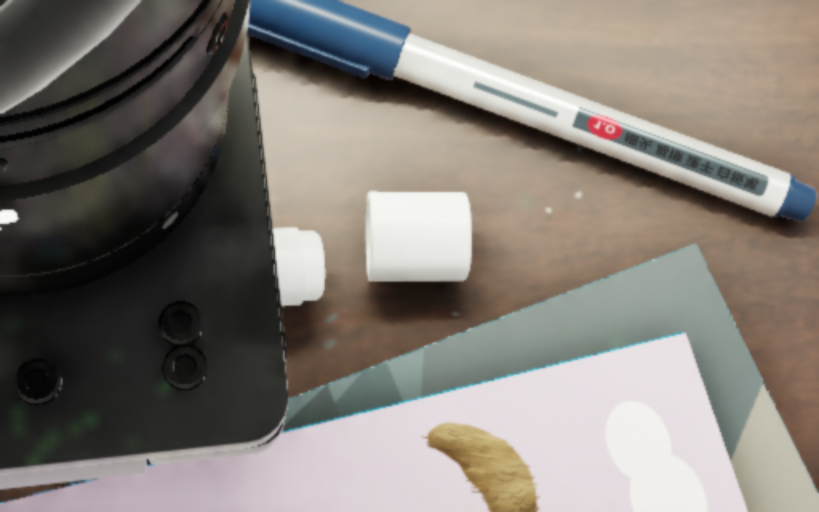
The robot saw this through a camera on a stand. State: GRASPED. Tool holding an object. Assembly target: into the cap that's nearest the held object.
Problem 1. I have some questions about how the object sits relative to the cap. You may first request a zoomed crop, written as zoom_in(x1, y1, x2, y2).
zoom_in(220, 140, 460, 380)
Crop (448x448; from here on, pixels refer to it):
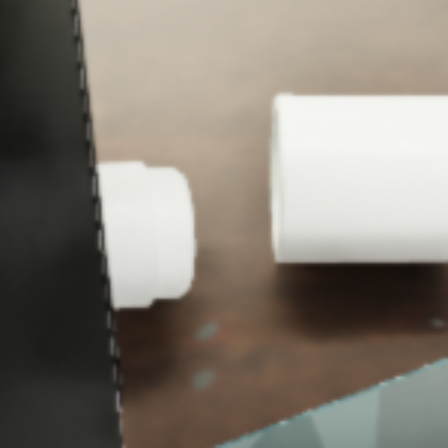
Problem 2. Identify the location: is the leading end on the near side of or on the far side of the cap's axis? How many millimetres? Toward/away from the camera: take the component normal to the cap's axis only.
Unclear from this view: probably between 21.0 mm to the near side and 3.0 mm to the far side. A closer look or another angle would help.
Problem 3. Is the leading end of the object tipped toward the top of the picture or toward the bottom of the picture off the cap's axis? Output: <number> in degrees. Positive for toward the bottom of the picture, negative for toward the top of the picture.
-2.6
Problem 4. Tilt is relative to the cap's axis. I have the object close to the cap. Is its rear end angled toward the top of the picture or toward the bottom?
Bottom
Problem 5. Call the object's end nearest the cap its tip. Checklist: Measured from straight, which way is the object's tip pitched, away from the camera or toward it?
The tip is pitched 9.6° away from the camera.
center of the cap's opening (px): (275, 179)
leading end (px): (182, 232)
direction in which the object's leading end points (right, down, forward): [0.97, -0.05, 0.25]
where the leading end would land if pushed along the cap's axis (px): (278, 231)
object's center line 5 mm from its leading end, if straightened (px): (138, 232)
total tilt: 9.9°
